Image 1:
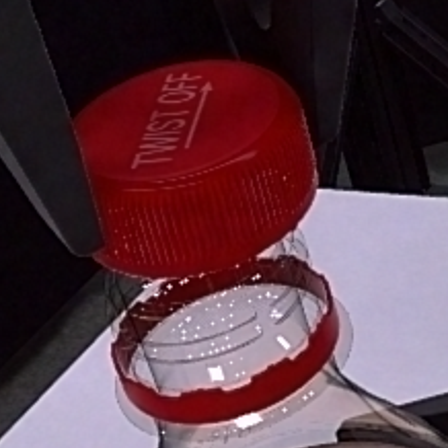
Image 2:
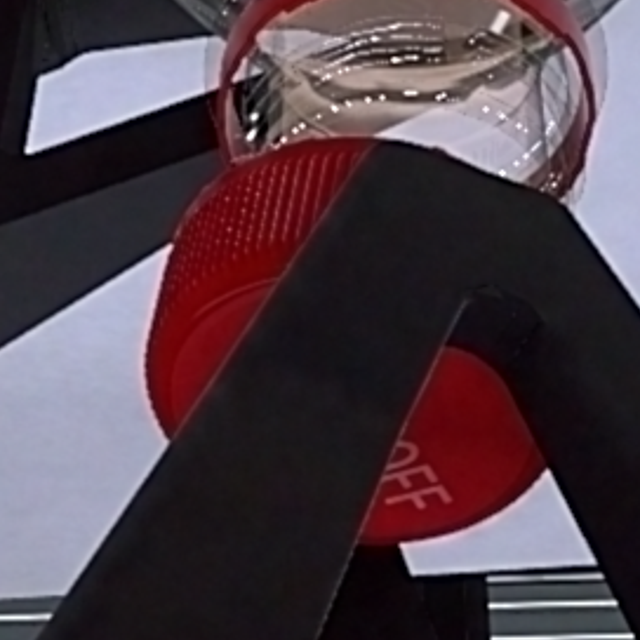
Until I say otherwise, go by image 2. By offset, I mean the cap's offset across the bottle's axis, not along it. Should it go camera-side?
Yes.
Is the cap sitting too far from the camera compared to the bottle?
Yes
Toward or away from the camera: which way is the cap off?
Away from the camera
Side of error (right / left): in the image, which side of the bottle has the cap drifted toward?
Left
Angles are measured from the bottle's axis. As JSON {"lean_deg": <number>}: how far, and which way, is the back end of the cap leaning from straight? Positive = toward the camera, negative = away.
{"lean_deg": 3}
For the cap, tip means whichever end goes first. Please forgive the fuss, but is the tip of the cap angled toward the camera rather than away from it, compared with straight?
No
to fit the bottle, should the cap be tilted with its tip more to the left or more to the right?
left
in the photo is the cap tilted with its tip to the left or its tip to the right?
right
